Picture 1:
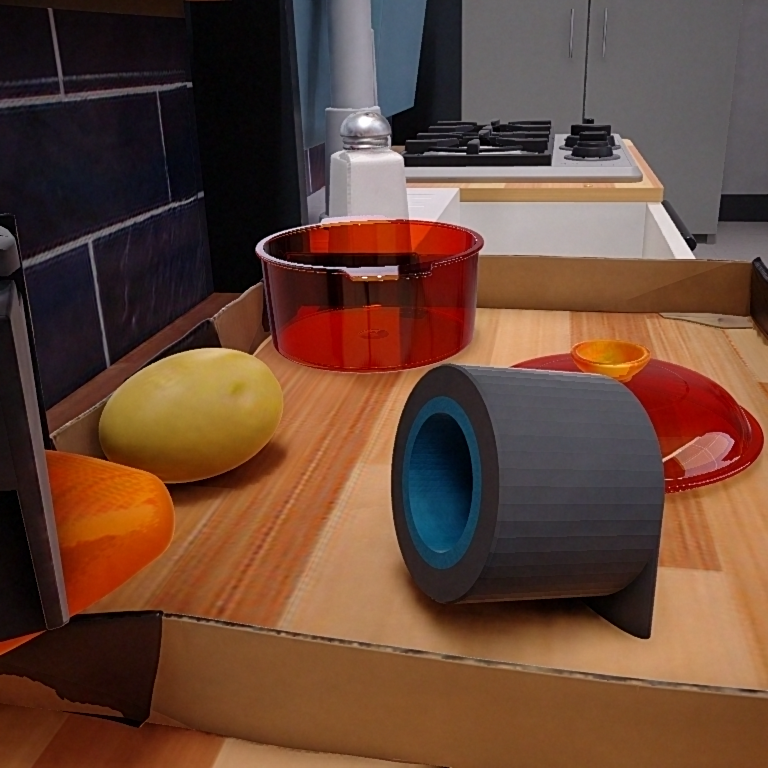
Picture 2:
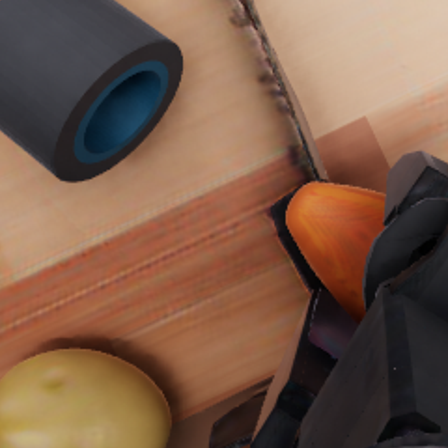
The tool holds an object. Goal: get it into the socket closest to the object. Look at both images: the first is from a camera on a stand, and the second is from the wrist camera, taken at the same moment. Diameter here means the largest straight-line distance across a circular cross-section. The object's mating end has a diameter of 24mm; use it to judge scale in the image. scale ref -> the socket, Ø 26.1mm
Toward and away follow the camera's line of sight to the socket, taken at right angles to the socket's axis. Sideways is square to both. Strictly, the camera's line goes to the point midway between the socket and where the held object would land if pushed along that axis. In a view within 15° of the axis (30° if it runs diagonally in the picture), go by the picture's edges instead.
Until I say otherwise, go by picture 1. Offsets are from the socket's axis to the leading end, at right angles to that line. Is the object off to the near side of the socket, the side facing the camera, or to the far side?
near

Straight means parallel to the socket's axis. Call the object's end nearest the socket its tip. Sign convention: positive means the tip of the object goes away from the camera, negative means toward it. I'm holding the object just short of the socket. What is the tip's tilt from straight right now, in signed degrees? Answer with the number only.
-6.3

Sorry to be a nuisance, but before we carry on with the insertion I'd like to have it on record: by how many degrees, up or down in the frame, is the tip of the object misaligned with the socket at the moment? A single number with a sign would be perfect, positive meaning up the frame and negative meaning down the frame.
+11.2°

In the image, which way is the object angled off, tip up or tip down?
Tip up

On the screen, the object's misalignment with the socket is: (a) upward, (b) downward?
(b) downward

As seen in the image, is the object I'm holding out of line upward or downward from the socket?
downward
